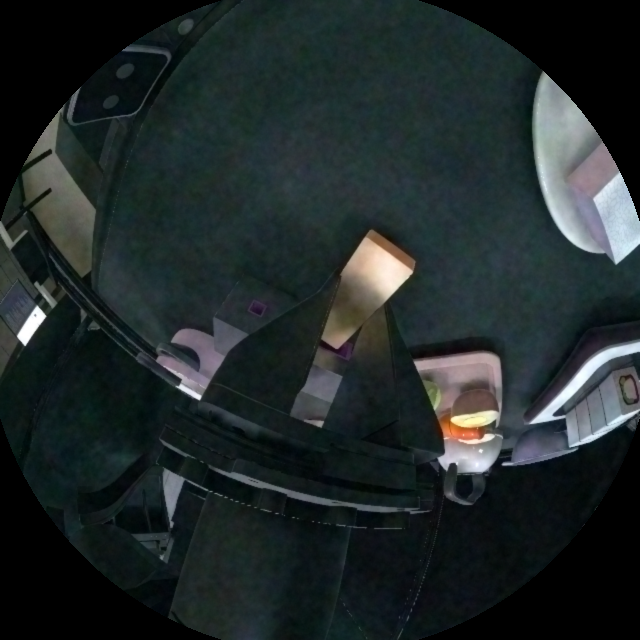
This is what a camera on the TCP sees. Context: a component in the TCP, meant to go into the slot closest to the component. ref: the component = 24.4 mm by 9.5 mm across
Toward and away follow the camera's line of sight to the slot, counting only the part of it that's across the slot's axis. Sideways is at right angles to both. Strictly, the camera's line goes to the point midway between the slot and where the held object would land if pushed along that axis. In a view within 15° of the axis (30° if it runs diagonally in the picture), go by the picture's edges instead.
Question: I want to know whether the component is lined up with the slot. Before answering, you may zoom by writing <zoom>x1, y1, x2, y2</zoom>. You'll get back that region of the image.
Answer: <zoom>270, 220, 420, 370</zoom>
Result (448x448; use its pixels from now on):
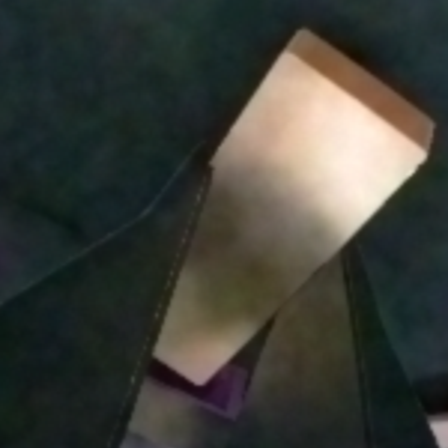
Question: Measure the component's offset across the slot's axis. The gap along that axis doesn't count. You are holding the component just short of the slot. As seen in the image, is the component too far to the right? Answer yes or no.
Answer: No
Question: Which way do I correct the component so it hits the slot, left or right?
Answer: right
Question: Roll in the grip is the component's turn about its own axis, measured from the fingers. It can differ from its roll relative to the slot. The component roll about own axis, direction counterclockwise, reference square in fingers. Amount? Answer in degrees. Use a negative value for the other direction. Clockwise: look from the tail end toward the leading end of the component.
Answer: -11
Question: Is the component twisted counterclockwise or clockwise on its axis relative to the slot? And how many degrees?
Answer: clockwise, 11°
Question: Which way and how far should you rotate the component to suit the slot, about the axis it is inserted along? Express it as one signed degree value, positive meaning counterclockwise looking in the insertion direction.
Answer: +11°
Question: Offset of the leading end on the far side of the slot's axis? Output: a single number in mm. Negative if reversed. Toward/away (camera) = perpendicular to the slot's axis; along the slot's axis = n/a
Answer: +1.4
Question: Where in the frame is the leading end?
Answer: (161, 340)
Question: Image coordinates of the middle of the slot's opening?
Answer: (179, 366)
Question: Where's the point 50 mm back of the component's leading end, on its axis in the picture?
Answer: (278, 196)
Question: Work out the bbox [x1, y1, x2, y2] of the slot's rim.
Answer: [118, 321, 236, 411]
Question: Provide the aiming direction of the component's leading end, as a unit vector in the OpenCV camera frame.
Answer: [-0.36, 0.51, 0.78]
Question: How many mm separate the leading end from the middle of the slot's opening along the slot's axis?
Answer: 0.8 mm
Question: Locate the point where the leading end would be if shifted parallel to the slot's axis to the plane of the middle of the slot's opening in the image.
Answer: (160, 341)
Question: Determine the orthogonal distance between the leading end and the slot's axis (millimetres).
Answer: 6.9 mm
